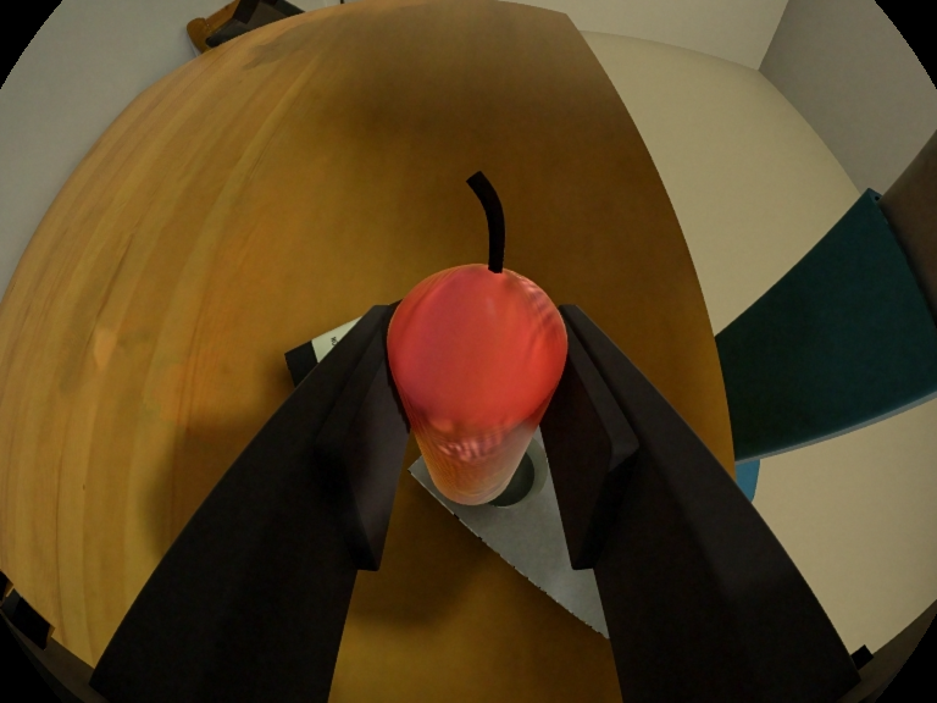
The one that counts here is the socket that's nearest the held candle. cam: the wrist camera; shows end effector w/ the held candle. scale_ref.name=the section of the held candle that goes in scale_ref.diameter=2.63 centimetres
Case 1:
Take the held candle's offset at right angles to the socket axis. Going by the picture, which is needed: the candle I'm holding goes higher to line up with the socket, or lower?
lower

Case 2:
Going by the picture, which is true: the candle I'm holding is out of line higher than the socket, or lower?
higher

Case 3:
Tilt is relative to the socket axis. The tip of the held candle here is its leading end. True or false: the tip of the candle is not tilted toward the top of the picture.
True

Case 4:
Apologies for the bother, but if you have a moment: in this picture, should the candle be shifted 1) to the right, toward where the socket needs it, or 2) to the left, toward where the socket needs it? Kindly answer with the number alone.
1
